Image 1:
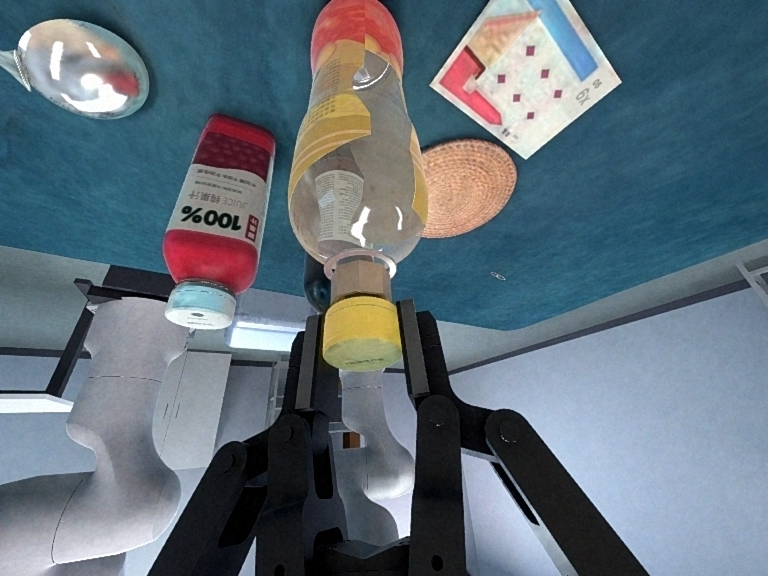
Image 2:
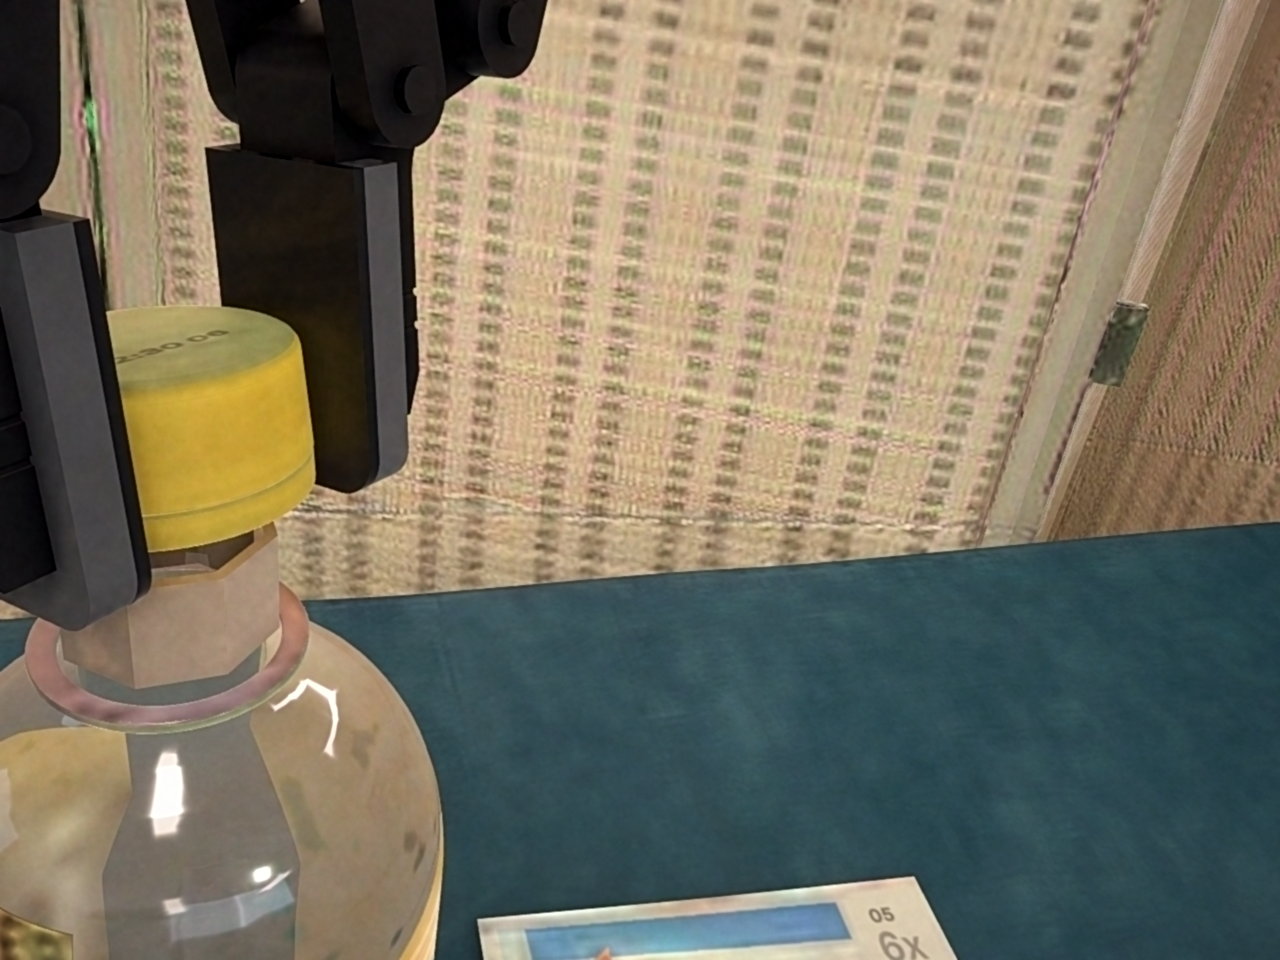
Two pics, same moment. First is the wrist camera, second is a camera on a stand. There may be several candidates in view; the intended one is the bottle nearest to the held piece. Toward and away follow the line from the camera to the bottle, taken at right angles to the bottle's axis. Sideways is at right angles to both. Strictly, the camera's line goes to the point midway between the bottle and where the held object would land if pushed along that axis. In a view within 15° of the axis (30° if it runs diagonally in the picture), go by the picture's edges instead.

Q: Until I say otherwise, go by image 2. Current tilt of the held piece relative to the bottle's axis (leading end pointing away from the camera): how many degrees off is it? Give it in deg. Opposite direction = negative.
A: -9.5
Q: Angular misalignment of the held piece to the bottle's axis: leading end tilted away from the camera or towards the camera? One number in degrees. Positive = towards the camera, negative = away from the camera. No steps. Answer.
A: 9.5
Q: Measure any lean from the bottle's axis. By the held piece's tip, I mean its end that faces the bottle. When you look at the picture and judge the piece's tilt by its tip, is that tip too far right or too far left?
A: The tip is too far right.
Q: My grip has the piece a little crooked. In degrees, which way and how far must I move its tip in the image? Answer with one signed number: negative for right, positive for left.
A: 4.2°
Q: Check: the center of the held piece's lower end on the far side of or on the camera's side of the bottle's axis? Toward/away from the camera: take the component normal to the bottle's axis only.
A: Camera's side
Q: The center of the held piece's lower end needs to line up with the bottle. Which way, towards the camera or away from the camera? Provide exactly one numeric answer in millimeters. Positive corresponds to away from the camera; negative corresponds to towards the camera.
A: 1
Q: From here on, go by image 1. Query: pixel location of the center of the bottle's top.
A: (361, 304)
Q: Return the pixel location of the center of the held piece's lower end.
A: (363, 317)
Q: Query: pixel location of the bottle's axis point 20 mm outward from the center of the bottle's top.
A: (362, 352)
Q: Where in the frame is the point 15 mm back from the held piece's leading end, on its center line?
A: (363, 351)
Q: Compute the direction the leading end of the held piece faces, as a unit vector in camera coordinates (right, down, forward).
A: [-0.06, -0.79, 0.61]
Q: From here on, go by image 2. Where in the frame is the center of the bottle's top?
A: (164, 524)
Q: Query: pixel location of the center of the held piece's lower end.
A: (174, 491)
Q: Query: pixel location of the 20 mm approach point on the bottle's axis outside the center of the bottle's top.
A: (152, 365)
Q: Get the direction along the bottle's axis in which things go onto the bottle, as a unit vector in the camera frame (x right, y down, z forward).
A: [-0.14, 0.85, 0.51]
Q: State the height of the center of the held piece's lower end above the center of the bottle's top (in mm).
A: 5 mm
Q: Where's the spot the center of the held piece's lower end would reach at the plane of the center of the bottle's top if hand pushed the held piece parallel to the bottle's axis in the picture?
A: (176, 530)
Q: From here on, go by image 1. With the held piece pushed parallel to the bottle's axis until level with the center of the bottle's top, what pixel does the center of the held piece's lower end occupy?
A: (362, 306)
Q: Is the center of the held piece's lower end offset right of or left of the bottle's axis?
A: Right
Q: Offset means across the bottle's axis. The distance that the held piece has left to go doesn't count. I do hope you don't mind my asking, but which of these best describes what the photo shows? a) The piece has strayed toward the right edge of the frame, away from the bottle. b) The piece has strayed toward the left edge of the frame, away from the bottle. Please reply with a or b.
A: a
